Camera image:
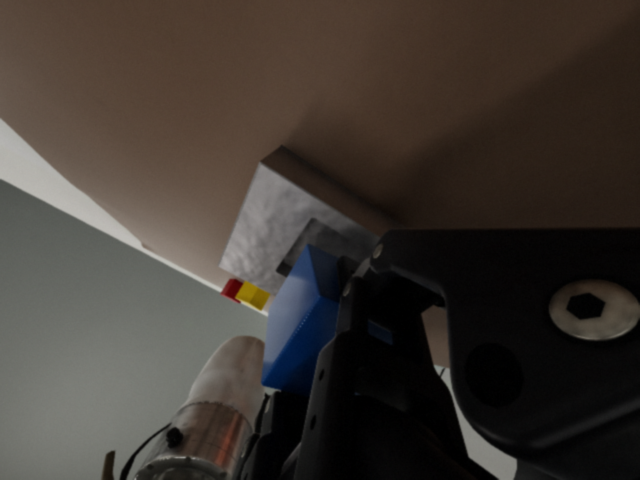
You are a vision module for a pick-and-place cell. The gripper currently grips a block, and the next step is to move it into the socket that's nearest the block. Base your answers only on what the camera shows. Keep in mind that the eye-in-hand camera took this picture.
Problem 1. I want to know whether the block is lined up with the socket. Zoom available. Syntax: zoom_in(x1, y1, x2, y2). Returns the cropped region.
zoom_in(200, 140, 440, 380)
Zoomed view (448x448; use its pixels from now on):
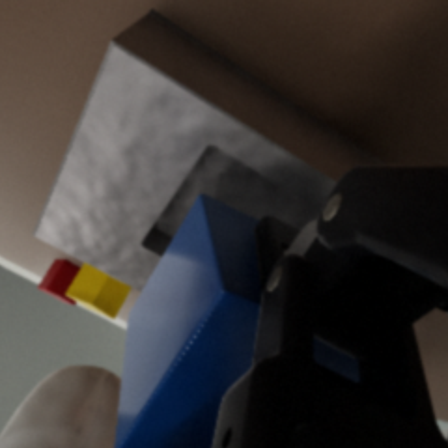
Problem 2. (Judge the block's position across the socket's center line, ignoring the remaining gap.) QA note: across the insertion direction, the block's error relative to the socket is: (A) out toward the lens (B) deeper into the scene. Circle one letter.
B
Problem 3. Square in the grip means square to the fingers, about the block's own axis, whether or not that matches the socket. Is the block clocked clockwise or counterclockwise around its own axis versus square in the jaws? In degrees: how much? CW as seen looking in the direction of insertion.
Clockwise, 1°
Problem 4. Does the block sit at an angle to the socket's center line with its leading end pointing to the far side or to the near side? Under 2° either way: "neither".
Far side
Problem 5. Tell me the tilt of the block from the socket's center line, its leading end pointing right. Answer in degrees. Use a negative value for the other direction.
-16
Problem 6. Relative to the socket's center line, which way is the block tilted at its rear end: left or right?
Right
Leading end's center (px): (228,283)
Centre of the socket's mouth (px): (238,238)
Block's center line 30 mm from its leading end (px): (246,349)
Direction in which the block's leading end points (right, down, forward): [-0.14, -0.37, 0.92]
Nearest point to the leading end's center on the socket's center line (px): (232,265)
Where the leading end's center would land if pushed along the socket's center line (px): (234,255)
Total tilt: 23°
